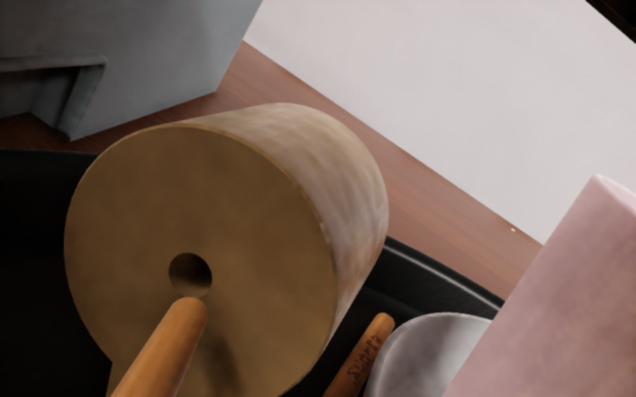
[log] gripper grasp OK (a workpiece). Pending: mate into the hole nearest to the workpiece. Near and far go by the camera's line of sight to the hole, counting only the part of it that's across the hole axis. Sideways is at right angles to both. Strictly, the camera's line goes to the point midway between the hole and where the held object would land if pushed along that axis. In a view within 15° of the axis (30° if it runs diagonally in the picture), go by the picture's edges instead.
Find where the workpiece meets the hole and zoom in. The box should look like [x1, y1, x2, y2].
[60, 147, 310, 397]
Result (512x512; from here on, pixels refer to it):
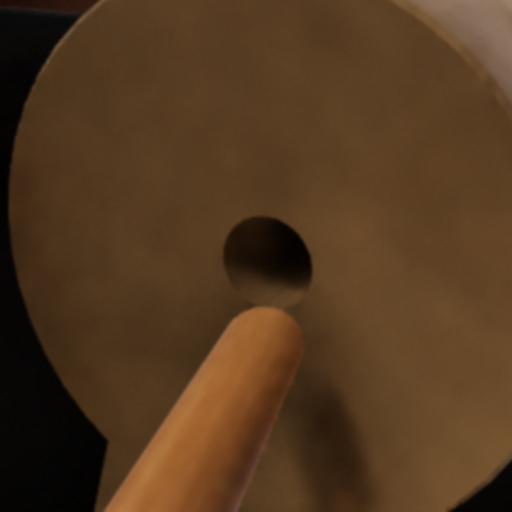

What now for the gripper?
Swing the workpiece's tail end 10 degrees toward the top of the picture and 12 degrees to the far side, pivoting on its leading end. Move the workpiece 4 mm toward the top of the picture. Then slide it straight in.
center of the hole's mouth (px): (267, 263)
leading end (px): (267, 337)
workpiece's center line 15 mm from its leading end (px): (210, 443)
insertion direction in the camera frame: [0.28, -0.22, 0.93]
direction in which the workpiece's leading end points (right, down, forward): [0.01, -0.22, 0.97]
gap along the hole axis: 5 mm
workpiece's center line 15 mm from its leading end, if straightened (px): (144, 439)
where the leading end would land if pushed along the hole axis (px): (302, 309)
